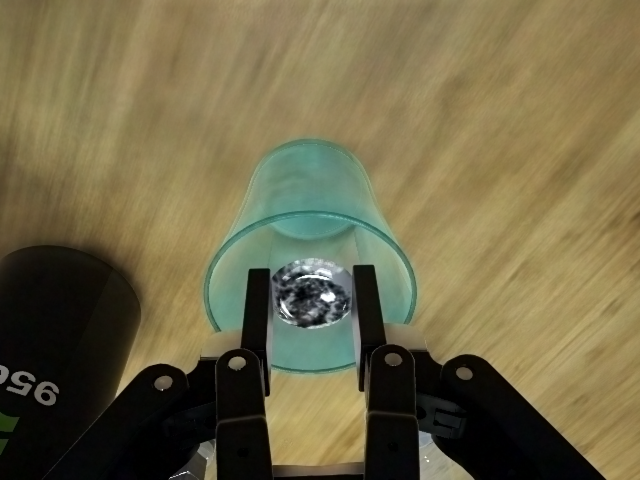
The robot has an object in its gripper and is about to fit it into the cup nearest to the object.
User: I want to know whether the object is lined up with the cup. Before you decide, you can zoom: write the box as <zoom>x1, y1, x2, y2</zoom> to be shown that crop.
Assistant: <zoom>90, 110, 460, 480</zoom>
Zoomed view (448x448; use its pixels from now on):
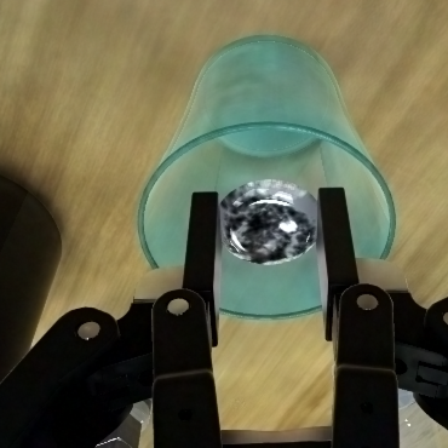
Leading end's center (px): (269, 223)
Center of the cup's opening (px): (267, 232)
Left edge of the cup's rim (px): (143, 233)
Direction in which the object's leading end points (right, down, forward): [-0.03, -0.57, 0.82]
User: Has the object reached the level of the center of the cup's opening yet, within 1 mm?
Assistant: No
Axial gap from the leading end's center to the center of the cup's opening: 8.3 mm
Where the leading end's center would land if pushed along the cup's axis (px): (268, 205)
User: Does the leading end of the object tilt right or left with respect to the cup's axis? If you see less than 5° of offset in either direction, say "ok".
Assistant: ok
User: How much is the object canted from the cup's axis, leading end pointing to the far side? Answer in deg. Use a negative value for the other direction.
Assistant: 0.2
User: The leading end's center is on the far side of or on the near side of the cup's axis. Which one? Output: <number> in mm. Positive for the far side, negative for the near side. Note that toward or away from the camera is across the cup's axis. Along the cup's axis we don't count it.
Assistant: -10.9
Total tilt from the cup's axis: 1.0°
